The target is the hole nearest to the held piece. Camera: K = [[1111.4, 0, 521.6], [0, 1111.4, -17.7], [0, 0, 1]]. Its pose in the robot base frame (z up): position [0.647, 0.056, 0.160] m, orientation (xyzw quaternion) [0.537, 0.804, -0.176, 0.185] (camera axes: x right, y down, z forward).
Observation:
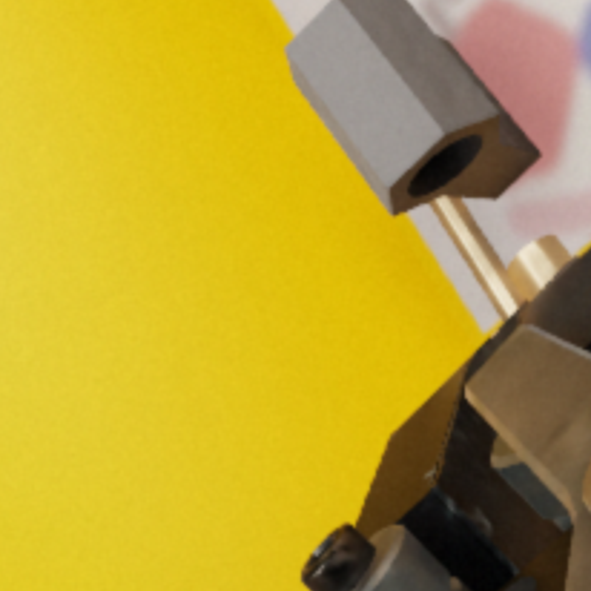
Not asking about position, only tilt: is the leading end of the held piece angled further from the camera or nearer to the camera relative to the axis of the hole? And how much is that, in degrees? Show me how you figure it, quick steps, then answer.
If it were straight, the held piece would be seen about 77° from end-on
It's seen about 70° from end-on
Its rear end leans 77 - 70 = 7° nearer to the camera, so its leading end points further from the camera
So: further, 7°
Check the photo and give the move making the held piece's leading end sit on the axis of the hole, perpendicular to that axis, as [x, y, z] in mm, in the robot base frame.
[-1.9, 0.8, 7.9]
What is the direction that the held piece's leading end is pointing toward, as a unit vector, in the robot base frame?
[-0.34, -0.93, -0.13]
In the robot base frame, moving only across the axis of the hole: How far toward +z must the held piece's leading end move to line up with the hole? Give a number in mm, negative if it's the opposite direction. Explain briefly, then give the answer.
Move to the right ≈ -1.8 mm, along [-0.82, 0.34, -0.46]
Move further from the camera ≈ -8.0 mm, along [0.42, -0.17, -0.89]
z: -1.8 × -0.46 + -8.0 × -0.89 = 7.9 mm
So: 7.9
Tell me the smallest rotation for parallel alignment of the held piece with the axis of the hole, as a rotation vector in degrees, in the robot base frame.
[-7, 3, -2]
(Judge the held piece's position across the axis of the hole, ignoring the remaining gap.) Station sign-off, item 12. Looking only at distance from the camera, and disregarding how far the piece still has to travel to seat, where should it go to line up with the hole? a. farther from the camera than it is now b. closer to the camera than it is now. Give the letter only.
b
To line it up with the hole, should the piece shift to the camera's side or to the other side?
the camera's side
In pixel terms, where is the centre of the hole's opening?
(445, 166)
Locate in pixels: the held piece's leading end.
(532, 255)
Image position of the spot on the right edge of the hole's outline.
(482, 137)
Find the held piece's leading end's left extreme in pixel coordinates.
(507, 275)
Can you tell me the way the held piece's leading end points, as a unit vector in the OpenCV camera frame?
[-0.57, -0.64, 0.52]
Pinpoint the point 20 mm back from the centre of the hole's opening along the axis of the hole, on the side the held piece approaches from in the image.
(537, 284)
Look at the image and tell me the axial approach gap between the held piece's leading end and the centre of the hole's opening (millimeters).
14.9 mm
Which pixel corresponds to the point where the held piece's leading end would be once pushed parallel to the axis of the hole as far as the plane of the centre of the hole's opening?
(467, 172)
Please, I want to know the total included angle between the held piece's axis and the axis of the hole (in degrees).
8°
